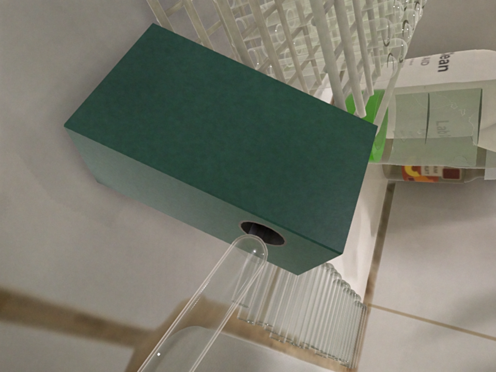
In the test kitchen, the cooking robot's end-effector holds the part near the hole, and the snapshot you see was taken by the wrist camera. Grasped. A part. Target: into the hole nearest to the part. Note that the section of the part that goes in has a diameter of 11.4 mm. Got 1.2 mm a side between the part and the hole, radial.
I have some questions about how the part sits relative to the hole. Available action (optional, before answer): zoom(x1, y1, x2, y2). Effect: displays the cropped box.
zoom(140, 162, 350, 372)
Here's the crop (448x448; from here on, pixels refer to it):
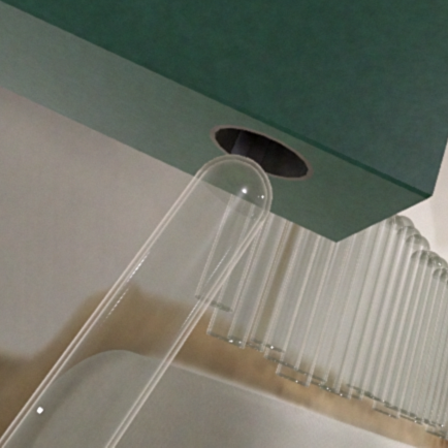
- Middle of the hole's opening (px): (260, 153)
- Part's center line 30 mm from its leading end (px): (120, 353)

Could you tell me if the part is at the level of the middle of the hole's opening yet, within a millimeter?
Yes

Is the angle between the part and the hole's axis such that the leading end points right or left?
Right

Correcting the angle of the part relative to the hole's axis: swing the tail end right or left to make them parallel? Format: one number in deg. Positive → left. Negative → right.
-12
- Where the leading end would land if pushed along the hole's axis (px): (255, 160)
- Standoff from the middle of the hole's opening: 0.001 m
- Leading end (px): (253, 163)
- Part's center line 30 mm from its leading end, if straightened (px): (164, 380)
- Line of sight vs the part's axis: 72 degrees
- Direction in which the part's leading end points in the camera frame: [0.57, -0.72, 0.41]
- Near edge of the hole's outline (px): (267, 137)

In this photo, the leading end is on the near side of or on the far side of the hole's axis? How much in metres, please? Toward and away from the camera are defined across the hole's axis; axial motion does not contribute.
Far side, 0.004 m

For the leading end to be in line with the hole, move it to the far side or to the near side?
Near side
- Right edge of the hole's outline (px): (307, 173)
